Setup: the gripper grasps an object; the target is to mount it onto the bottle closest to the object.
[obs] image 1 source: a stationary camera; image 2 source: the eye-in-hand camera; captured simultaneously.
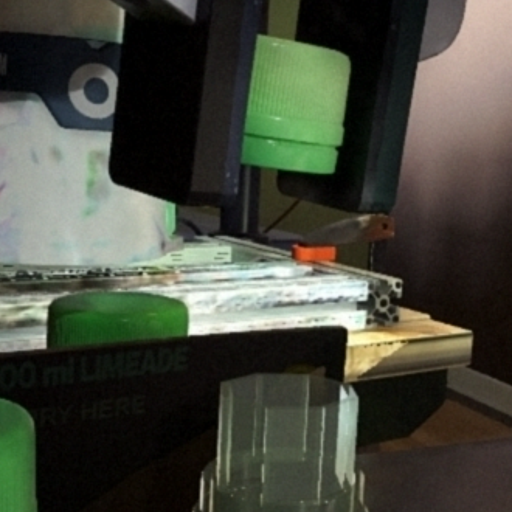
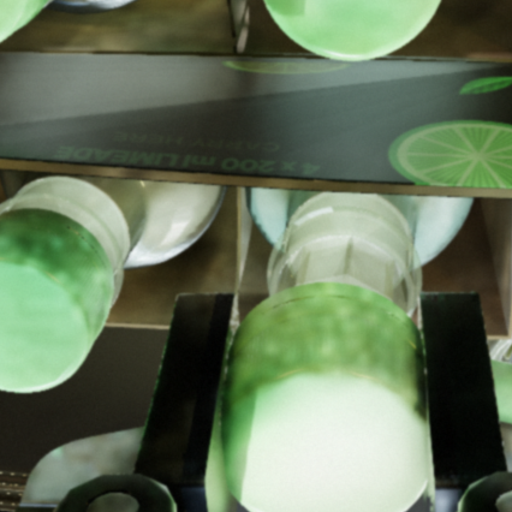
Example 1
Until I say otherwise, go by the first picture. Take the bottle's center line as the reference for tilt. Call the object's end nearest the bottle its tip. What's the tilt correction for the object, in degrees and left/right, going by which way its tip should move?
5° right
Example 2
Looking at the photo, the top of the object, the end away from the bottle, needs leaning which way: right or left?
left
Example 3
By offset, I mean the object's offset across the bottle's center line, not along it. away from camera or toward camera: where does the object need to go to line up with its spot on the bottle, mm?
toward camera, 11 mm
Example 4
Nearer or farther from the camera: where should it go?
nearer
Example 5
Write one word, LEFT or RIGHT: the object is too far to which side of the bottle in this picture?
LEFT
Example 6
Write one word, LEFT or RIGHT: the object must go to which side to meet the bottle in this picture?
RIGHT
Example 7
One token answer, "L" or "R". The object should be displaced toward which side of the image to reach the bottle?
R
